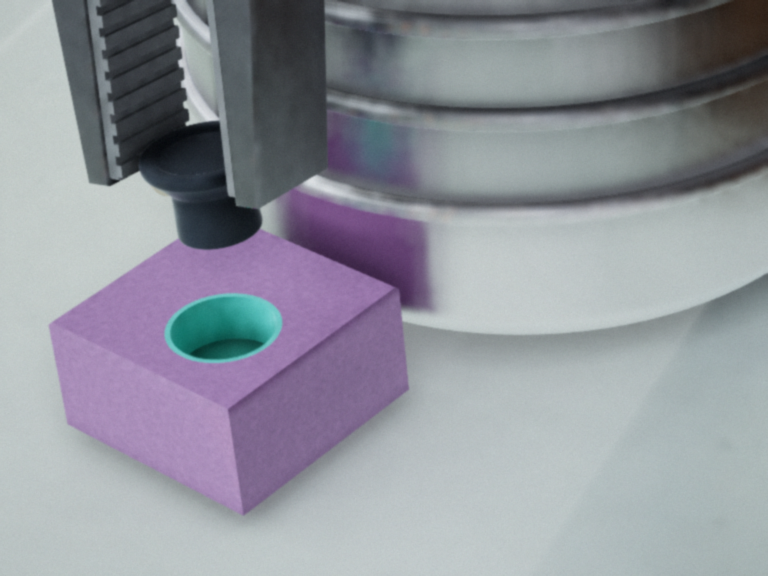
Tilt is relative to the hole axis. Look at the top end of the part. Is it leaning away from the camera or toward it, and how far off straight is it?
Away from the camera, 6 degrees
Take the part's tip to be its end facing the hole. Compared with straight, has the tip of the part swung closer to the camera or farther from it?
closer
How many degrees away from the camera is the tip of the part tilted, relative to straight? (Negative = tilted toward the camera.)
-6°
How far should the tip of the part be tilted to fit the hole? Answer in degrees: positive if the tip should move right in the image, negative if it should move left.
-3°
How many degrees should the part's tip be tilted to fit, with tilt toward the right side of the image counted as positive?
-3°
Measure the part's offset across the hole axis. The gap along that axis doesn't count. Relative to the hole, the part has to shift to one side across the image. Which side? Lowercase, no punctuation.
left
